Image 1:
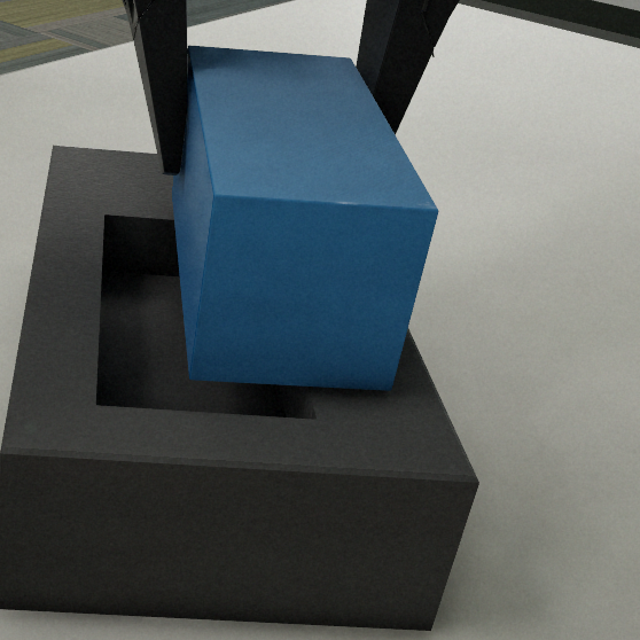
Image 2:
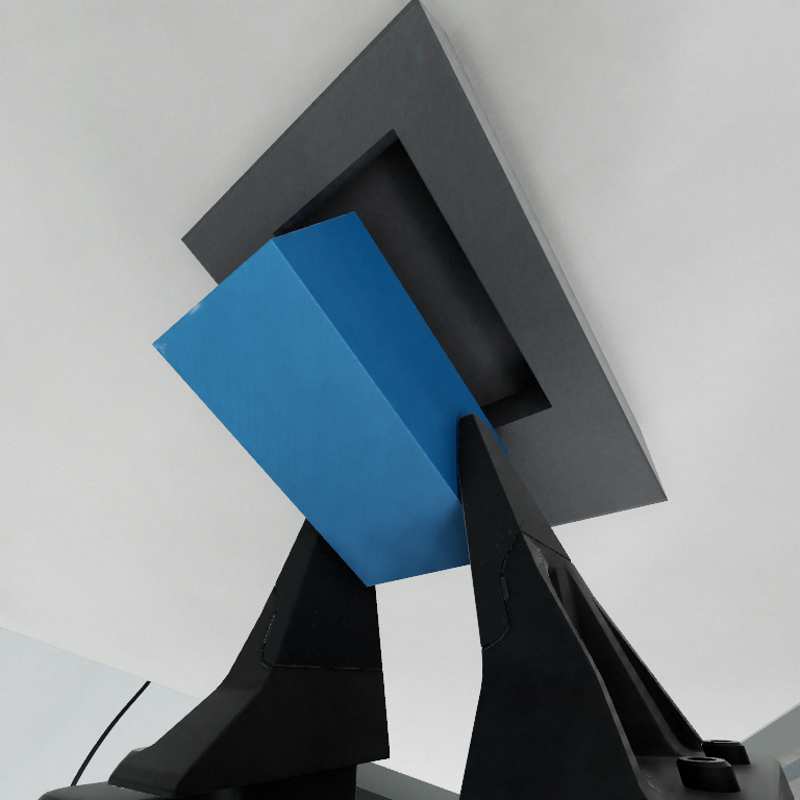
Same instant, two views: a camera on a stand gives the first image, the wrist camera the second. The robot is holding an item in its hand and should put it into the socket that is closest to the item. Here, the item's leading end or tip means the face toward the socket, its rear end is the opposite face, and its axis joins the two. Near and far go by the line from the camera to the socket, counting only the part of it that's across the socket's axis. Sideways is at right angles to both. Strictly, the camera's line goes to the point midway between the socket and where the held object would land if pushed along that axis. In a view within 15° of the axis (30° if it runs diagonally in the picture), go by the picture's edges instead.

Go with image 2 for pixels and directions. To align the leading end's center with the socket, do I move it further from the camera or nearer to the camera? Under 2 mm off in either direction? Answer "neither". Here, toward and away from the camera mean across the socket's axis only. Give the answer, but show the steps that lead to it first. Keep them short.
Image 2: leading end at (383, 373), socket at (416, 322)
Image 1: leading end at (266, 278), socket at (194, 301)
Let g be the gap along the axis, d the offset away from image 2's camera, and s the offset to the right in image 2
s ≈ -0.9 mm
In image 2 it looks 17.7 mm out along the axis: 0.43 g + 0.9 d + 0.01 s = 17.7
In image 1 it looks 7.3 mm out along the axis: 0.87 g + 0.29 d + 0.4 s = 7.3
Solving: g = 2.7 mm, d = 18.4 mm
Final answer: nearer
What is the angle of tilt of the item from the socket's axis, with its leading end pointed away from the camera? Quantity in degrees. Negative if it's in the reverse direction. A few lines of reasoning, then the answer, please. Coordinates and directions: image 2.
If it were straight, the item would be seen about 34° from end-on
It's seen about 32° from end-on
Its rear end leans 34 - 32 = 2° nearer to the camera, so its leading end points further from the camera
Final answer: 2
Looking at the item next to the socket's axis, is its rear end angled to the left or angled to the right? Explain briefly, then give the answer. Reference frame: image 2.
Leading end at (383, 373)
30 mm back along its center line: (347, 428)
If it were straight, that would be at (349, 432)
The difference has a component of 3.8 px to the left
At about 4.19 px/mm, that's 3.8 / 4.19 = 0.9 mm
Its rear end leans asin(0.9 / 30) = 2° that way, so its leading end points to the right
Final answer: left
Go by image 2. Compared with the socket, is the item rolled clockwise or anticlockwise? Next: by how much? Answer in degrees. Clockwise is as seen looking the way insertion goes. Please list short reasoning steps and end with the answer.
Across its leading end, its midline runs from (300, 254) to (452, 471)
Matched to the socket, that would run from (301, 254) to (451, 471)
So it's rolled about 0°
Final answer: 0 deg
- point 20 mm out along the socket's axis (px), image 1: (205, 220)
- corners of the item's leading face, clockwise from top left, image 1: (171, 194), (322, 204), (391, 391), (189, 380)
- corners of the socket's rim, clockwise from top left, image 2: (272, 233), (393, 127), (552, 407), (432, 451)
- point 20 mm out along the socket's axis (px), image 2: (398, 354)
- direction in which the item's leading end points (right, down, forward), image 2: [0.26, -0.50, 0.83]
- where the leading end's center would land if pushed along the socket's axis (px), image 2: (386, 369)
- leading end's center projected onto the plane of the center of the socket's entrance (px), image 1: (264, 289)
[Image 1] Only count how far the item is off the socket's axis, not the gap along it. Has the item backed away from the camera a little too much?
Yes
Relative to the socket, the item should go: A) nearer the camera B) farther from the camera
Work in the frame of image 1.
A
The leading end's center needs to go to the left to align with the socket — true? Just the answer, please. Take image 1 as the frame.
yes
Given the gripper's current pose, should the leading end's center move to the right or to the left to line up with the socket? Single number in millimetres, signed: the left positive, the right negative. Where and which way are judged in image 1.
15.1
